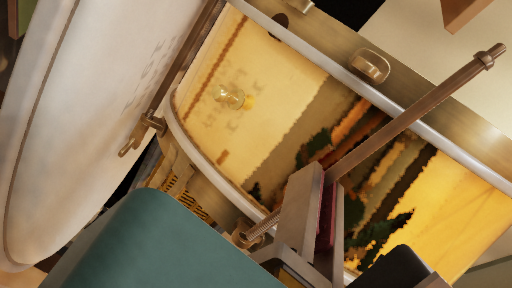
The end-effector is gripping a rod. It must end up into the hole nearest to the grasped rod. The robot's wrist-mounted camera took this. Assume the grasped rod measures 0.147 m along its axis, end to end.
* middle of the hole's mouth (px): [244, 236]
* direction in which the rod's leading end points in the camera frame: [-0.72, 0.62, 0.33]
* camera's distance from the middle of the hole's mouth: 21.3 cm
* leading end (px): [248, 237]
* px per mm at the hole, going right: 1.8
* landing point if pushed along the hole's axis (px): [242, 245]
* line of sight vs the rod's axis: 61°

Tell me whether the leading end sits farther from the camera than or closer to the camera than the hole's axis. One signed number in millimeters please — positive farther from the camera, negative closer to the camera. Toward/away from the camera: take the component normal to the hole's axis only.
-10

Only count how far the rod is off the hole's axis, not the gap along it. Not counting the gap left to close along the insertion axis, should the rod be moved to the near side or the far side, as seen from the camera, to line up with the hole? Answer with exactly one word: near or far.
far

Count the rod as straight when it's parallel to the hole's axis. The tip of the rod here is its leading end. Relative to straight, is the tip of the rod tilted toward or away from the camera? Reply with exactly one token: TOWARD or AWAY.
AWAY

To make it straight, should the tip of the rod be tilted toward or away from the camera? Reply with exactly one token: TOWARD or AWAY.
TOWARD

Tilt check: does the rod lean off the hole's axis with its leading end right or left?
left

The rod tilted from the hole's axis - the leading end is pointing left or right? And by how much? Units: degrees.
left, 15°
